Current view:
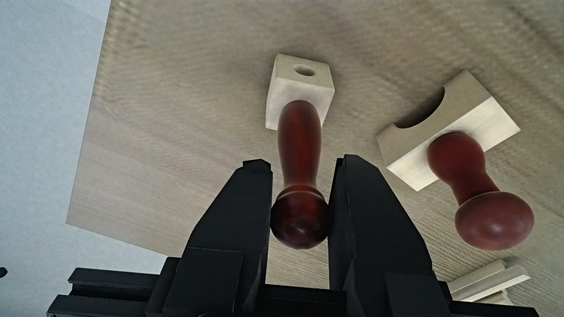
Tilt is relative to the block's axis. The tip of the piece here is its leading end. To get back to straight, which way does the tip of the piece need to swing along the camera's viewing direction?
Toward the camera
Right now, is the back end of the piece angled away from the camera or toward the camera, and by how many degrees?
Toward the camera, 4 degrees
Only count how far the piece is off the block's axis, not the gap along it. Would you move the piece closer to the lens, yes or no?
No
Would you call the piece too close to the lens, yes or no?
Yes
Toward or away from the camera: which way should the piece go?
Away from the camera
